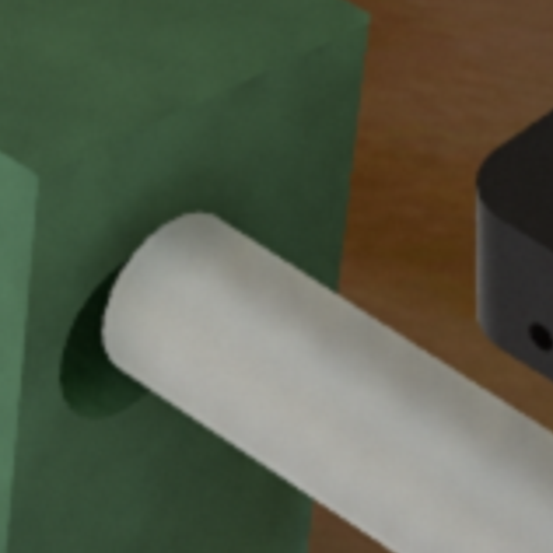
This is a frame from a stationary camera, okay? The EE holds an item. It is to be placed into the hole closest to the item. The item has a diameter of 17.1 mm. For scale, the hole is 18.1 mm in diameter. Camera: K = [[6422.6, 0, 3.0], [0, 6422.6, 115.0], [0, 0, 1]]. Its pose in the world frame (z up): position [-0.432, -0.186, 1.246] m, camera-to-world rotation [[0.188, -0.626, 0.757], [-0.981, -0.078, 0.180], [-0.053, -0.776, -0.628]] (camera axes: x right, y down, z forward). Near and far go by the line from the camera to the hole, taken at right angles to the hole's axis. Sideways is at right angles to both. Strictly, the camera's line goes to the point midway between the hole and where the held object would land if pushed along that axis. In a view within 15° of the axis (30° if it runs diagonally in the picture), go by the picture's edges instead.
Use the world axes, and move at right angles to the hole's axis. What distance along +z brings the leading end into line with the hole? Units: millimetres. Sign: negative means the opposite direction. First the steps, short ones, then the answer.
Move toward the bottom of the picture ≈ 5.5 mm, along [-0.64, 0.45, -0.62]
Move to the far side ≈ 4.3 mm, along [0.51, -0.36, -0.78]
z: 5.5 × -0.62 + 4.3 × -0.78 = -6.8 mm
Answer: -6.8
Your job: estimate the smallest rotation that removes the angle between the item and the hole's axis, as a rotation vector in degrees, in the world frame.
[-1, 1, 1]
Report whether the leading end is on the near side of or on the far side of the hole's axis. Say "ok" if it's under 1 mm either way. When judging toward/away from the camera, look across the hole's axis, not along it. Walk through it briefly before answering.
Leading end at (167, 292), hole at (127, 334)
Gap along the axis ≈ 4.2 mm
Pushed straight in, it lands at (136, 273)
Its miss has a component of 25.2 px to the near side
Scale that way ≈ 5.79 px/mm
Offset = 25.2 / 5.79 = 4.4 mm
Answer: Near side
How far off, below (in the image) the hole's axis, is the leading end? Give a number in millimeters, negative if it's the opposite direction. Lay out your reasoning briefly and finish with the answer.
Leading end at (167, 292), hole at (127, 334)
Gap along the axis ≈ 4.2 mm
Pushed straight in, it lands at (136, 273)
Its miss has a component of 56.8 px toward the top of the picture
Scale that way ≈ 10.41 px/mm
Offset = 56.8 / 10.41 = 5.5 mm
Answer: -5.5
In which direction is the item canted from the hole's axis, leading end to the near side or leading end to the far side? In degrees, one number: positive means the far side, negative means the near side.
0
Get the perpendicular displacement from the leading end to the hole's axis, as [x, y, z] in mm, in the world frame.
[-1.3, 0.9, -6.8]
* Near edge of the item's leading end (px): (125, 265)
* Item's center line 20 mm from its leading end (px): (317, 390)
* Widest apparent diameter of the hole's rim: 189 px
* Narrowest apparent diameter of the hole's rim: 105 px
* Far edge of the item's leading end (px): (208, 318)
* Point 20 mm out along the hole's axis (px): (276, 428)
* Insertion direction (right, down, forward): [-0.69, -0.42, 0.58]
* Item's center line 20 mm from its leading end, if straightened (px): (318, 386)
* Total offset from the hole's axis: 7.0 mm
